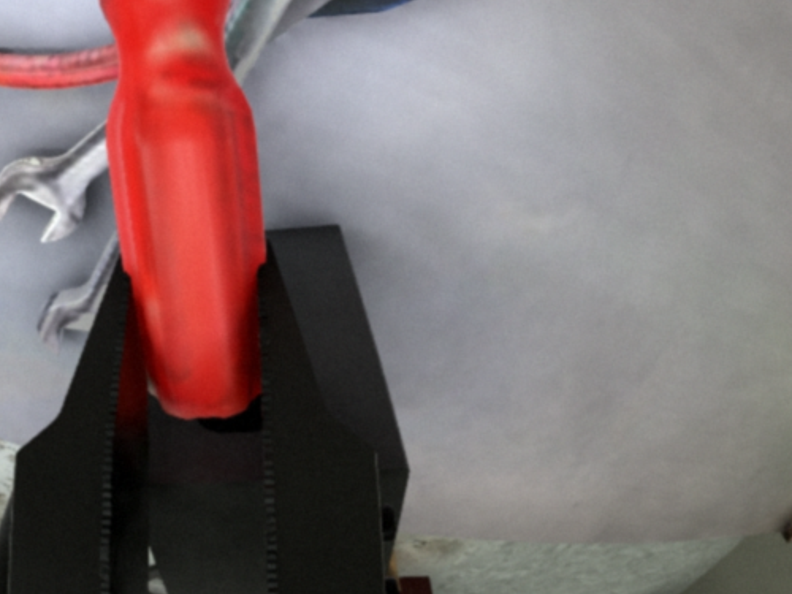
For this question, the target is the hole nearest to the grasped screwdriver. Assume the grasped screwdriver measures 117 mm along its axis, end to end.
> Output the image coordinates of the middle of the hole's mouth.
(241, 391)
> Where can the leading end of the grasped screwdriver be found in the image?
(210, 398)
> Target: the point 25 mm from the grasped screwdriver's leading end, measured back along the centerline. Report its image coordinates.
(193, 252)
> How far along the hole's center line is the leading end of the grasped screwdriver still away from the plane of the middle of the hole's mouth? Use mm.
11.9 mm
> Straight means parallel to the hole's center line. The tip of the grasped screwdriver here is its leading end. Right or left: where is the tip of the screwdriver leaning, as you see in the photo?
left
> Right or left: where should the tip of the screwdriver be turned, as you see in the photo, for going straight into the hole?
right
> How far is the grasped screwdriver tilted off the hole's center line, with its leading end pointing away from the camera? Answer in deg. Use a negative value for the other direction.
-13
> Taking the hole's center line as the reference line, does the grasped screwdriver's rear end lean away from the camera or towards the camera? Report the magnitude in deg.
away, 13°
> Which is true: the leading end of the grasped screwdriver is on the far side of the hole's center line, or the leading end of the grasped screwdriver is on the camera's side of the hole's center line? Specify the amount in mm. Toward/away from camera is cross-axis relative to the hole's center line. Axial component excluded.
camera's side, 12.8 mm
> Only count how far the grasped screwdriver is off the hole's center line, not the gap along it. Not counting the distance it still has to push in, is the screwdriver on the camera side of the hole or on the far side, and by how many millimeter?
On the camera side, 12.8 mm.
